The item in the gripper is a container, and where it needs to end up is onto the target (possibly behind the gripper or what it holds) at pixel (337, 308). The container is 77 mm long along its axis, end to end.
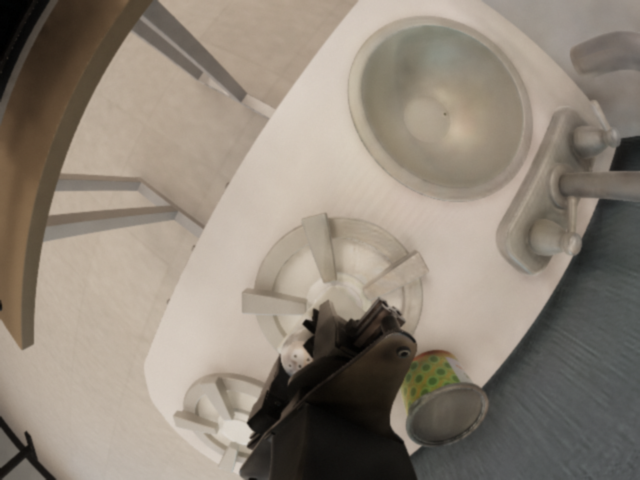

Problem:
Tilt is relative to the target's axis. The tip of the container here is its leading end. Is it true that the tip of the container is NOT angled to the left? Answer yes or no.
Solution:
yes
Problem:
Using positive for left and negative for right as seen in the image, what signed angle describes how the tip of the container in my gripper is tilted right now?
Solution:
-12°
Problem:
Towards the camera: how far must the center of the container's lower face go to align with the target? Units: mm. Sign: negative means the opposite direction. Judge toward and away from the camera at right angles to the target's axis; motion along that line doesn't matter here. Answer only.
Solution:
2.3
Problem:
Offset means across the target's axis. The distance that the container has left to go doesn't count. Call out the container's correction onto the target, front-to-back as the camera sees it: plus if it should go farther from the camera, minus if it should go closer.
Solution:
-2.3 mm
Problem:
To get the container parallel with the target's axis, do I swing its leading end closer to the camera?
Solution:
yes
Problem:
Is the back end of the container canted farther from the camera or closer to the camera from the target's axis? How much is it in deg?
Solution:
6° closer
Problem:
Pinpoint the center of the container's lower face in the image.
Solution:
(336, 319)
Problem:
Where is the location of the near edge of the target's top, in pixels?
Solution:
(338, 284)
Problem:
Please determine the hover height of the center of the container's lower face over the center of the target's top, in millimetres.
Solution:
14.8
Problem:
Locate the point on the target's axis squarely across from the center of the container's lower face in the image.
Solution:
(337, 316)
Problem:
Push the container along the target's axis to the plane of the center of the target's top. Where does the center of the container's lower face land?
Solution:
(337, 311)
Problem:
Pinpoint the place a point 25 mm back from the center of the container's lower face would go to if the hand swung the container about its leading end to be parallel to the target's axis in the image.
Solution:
(336, 335)
